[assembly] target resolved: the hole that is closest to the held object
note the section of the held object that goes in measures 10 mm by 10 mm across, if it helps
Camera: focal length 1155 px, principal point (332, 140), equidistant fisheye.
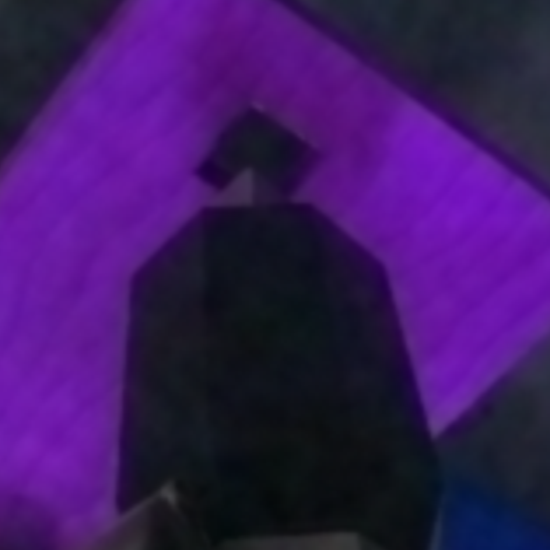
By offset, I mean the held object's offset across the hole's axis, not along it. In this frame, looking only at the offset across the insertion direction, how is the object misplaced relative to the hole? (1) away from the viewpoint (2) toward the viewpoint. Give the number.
1
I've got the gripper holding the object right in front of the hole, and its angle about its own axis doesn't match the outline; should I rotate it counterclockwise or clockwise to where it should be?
Rotate it 6.1° counterclockwise.
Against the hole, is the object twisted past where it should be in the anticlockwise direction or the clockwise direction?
clockwise
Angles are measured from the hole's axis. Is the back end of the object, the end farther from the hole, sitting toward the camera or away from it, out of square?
Toward the camera
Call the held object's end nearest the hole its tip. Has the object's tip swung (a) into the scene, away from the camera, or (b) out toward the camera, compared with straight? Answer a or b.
a
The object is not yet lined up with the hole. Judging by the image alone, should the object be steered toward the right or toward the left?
Toward the right
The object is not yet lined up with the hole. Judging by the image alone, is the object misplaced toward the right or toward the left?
Toward the left
